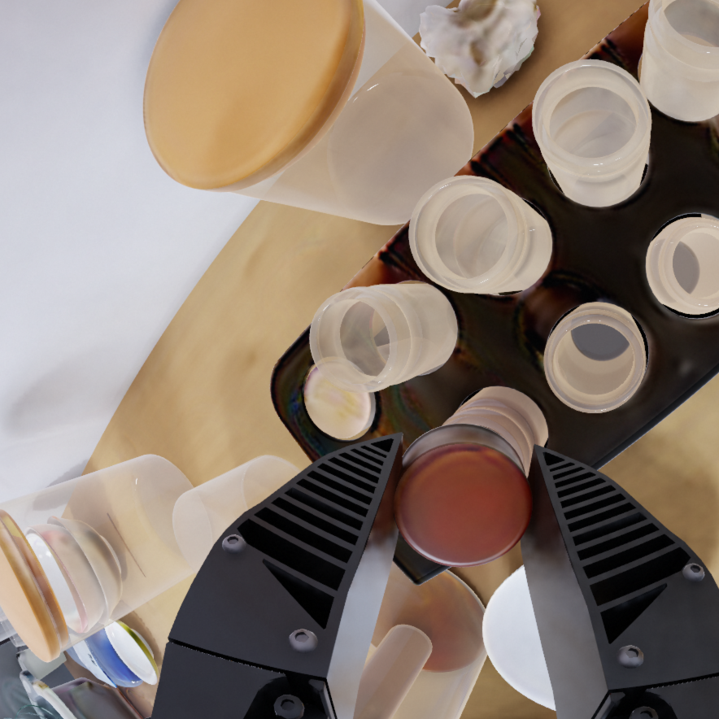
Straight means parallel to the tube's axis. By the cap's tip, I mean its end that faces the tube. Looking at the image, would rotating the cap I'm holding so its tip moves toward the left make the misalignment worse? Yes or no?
Yes
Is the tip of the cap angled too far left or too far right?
Too far left
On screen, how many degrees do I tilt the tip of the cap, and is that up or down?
3°, up
